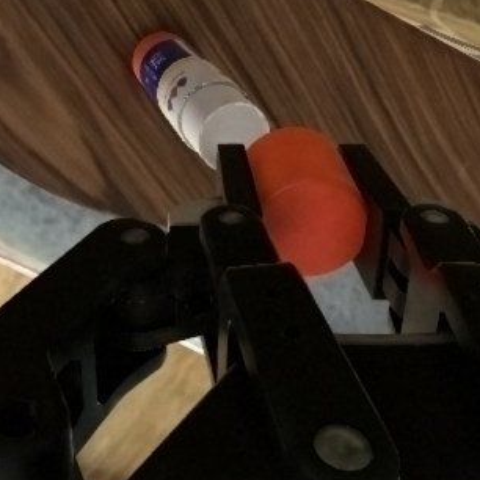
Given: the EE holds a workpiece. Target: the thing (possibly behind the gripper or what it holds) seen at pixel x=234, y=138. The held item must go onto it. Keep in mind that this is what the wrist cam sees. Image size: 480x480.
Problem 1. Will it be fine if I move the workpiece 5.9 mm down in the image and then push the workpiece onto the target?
No. Tilt the workpiece's tail end 13.0° right and 5.2° up in the image, pivoting on its leading end. Then make that move, and guide it straight on.
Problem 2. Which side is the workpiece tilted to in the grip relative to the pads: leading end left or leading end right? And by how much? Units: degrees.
1.1° left
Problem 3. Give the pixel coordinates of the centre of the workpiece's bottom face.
x=289, y=173
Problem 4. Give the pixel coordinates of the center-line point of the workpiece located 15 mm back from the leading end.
x=301, y=205
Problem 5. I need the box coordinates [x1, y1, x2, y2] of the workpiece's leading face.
[237, 126, 341, 217]
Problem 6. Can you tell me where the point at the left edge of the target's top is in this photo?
x=197, y=141
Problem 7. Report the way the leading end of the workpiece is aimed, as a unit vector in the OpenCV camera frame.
[-0.03, -0.42, 0.91]
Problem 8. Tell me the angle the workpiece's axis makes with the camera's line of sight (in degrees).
32.1
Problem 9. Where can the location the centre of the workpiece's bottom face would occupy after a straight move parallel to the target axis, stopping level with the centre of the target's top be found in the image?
x=235, y=120
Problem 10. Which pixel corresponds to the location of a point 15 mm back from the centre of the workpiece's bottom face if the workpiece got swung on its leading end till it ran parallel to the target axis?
x=315, y=199
